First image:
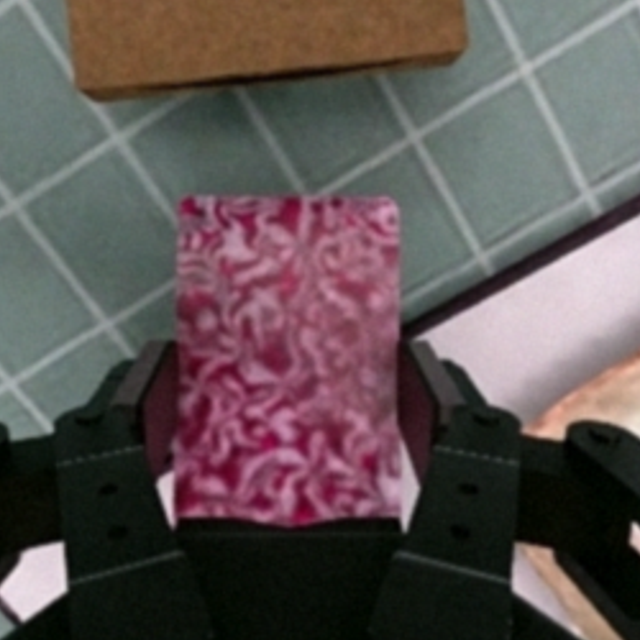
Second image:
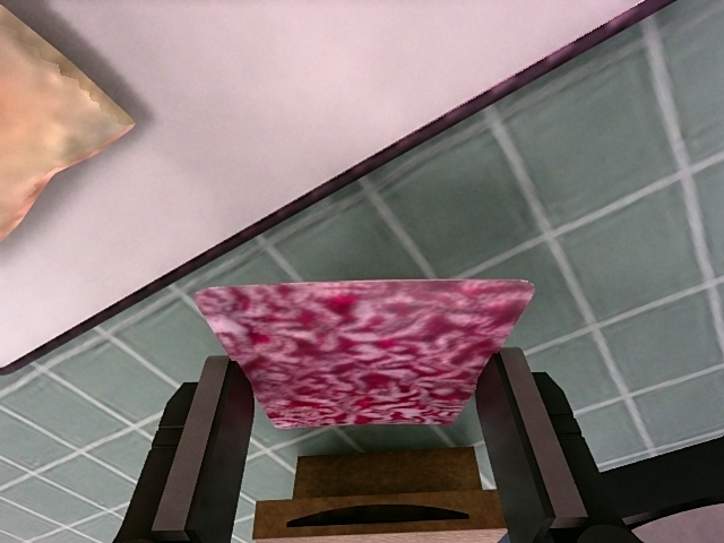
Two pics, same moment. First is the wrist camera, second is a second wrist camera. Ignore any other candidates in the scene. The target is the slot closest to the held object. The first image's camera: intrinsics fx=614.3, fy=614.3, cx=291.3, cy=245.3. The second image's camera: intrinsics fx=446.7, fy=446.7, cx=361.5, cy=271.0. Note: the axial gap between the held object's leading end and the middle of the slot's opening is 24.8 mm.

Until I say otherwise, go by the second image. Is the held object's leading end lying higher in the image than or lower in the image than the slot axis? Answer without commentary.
higher

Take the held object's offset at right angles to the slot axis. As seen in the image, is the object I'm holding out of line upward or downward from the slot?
upward
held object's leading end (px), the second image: [364, 425]

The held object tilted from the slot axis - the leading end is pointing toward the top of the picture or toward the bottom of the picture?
up

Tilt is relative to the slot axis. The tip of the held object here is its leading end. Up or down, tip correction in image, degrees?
Down 4°

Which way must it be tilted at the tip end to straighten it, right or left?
right

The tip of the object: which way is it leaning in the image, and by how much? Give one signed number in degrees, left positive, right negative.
7°
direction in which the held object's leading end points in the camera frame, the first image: [0.00, -1.00, 0.09]
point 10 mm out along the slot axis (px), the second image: [373, 508]
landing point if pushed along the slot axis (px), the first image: [278, 101]
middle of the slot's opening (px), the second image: [376, 513]
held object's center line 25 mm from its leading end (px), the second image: [364, 400]
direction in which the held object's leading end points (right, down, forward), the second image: [0.00, 0.55, 0.83]
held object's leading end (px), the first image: [288, 196]
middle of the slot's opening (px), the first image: [275, 77]
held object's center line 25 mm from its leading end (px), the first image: [288, 293]
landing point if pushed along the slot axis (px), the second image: [372, 447]
